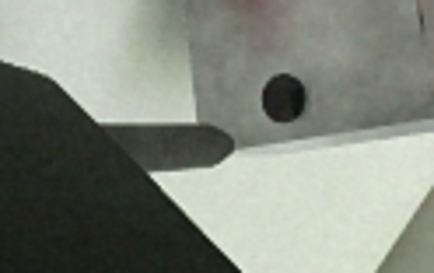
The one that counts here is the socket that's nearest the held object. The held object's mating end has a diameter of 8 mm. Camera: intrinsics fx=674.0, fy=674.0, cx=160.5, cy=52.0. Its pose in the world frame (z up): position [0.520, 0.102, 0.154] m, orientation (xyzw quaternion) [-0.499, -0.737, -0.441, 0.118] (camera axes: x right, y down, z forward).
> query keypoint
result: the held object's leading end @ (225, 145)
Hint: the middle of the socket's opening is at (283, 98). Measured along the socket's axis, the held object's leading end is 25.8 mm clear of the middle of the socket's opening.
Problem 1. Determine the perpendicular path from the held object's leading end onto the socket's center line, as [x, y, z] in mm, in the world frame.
[-7.2, 0.0, -7.8]
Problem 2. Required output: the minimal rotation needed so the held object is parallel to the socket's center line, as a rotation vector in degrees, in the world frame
[1, 0, -2]
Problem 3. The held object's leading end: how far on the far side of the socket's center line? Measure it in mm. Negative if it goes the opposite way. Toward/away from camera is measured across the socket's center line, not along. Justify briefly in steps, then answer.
Leading end at (225, 145), socket at (283, 98)
Gap along the axis ≈ 25.8 mm
Pushed straight in, it lands at (292, 146)
Its miss has a component of 11.2 px towards the camera
Scale that way ≈ 4.11 px/mm
Offset = 11.2 / 4.11 = 2.7 mm
=> -2.7
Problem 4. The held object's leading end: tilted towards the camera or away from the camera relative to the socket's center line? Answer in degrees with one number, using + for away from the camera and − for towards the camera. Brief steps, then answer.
If it were straight, the held object would be seen about 34° from end-on
It's seen about 34° from end-on
Its back end leans 34 - 34 = 0°
=> 0
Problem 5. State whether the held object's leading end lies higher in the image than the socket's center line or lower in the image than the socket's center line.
Lower
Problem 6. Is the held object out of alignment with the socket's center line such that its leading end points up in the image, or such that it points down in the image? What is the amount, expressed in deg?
2 deg up
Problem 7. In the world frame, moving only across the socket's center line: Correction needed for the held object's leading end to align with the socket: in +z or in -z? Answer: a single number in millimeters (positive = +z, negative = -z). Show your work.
Move down in the image ≈ -10.2 mm, along [0.84, 0.00, 0.54]
Move away from the camera ≈ 2.7 mm, along [0.54, 0.00, -0.84]
z: -10.2 × 0.54 + 2.7 × -0.84 = -7.8 mm
=> -7.8
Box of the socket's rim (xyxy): [261, 73, 306, 123]
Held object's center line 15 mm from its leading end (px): (175, 147)
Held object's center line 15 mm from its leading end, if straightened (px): (176, 144)
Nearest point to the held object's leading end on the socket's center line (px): (216, 90)
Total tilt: 2 deg
